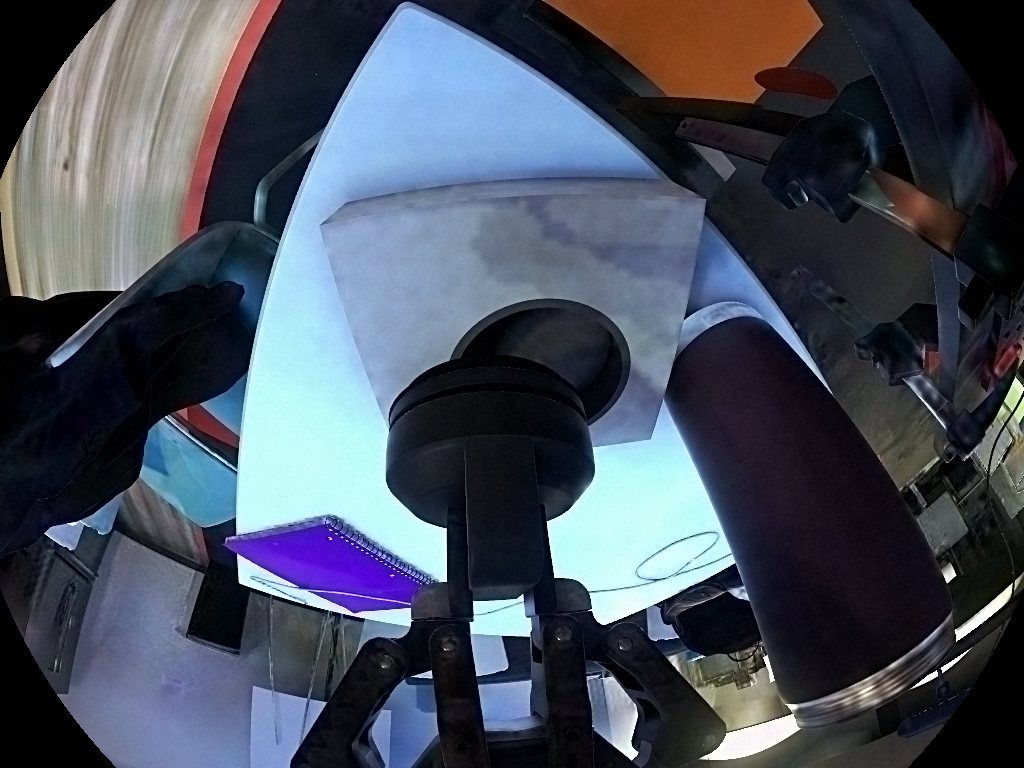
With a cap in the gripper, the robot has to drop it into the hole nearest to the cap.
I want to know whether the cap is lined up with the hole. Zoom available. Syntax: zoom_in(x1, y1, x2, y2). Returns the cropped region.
zoom_in(280, 250, 760, 730)
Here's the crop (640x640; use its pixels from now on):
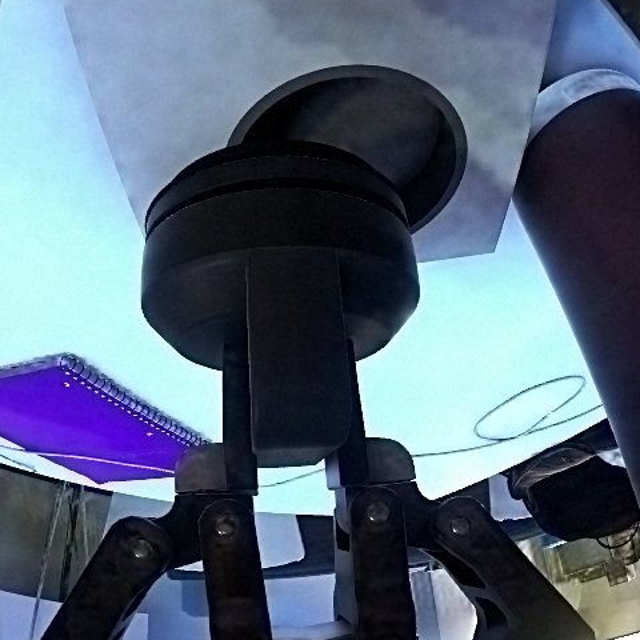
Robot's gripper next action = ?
Swing the cap's rear end 11 deg to the near side, pivoting on its leading end. Shift the cap 25.2 mm right and 10.0 mm to the far side. Then push it straight in.
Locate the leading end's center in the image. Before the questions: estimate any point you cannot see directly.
(275, 216)
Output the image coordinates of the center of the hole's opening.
(347, 175)
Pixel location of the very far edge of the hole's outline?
(353, 248)
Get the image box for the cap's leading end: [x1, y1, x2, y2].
[161, 139, 388, 268]
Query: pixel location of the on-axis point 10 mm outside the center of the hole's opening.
(352, 194)
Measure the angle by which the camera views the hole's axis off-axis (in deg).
42 deg
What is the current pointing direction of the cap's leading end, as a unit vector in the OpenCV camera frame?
[-0.09, -0.79, 0.61]
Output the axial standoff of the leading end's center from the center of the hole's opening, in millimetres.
25.0 mm
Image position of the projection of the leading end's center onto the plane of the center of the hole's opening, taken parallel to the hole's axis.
(273, 164)
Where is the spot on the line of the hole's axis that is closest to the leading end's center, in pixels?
(359, 226)
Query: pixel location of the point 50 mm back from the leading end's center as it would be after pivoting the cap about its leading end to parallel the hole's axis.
(285, 362)
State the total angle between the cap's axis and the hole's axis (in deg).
11 deg
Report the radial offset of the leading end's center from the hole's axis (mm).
27.1 mm
